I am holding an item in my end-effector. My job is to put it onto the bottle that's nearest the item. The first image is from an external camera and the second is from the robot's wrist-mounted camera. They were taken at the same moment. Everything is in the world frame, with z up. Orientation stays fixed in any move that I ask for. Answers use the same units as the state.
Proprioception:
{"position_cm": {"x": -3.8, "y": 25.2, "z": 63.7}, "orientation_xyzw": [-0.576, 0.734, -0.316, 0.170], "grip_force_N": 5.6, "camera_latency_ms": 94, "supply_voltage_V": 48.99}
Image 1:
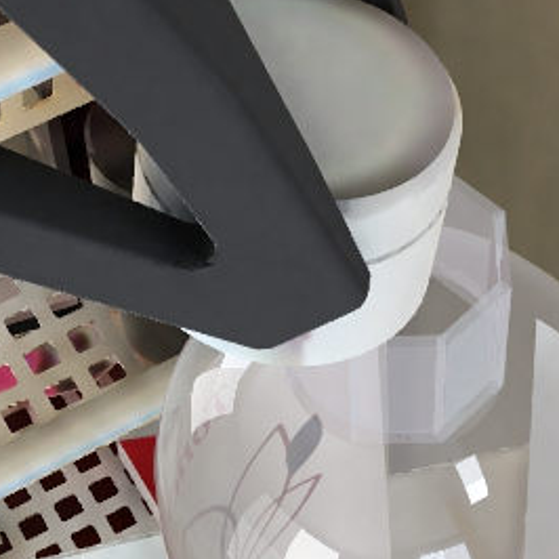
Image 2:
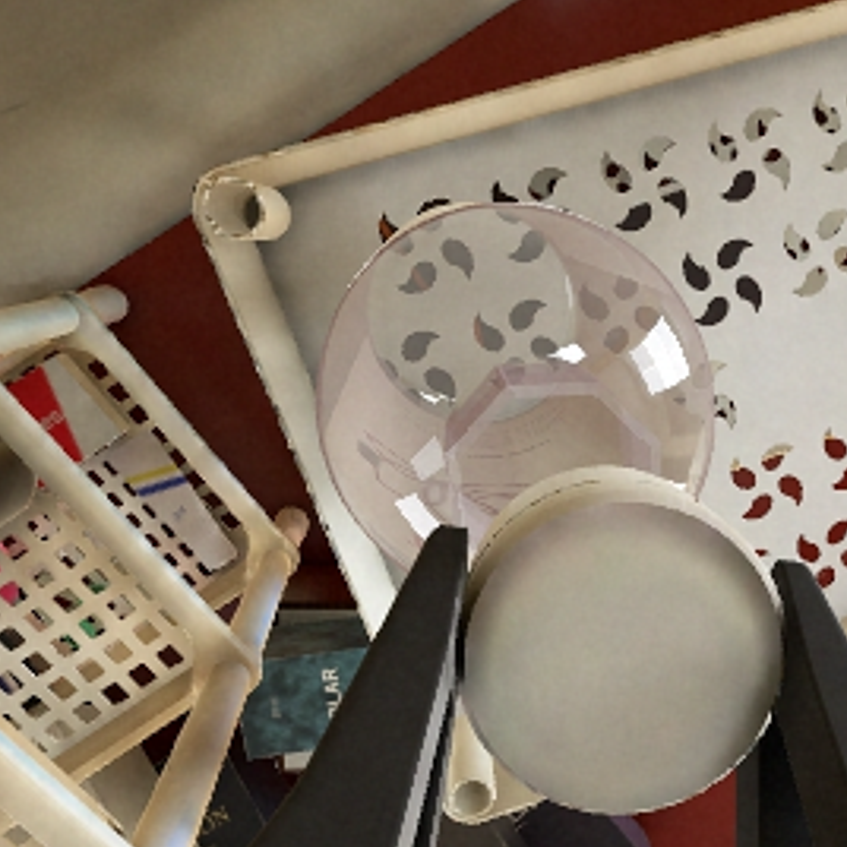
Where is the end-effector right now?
{"x": -3.8, "y": 25.2, "z": 63.7}
